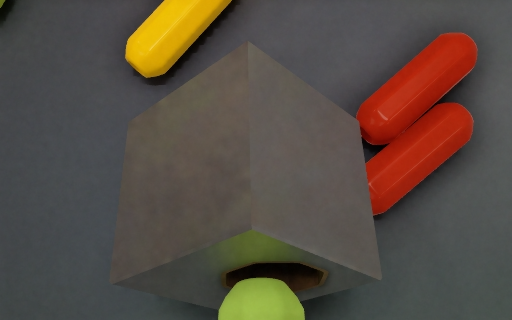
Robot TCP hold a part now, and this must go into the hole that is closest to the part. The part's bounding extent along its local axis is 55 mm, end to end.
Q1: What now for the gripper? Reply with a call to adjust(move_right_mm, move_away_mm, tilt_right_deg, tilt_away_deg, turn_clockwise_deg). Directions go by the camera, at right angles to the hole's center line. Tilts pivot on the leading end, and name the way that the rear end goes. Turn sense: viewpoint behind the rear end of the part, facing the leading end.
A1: adjust(2.9, 0.7, 1, 0, 0)
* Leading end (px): (260, 284)
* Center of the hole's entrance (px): (273, 279)
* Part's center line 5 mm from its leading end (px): (260, 307)
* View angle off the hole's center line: 72 degrees
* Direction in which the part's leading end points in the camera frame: [-0.01, -0.86, 0.51]
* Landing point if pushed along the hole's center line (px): (260, 278)
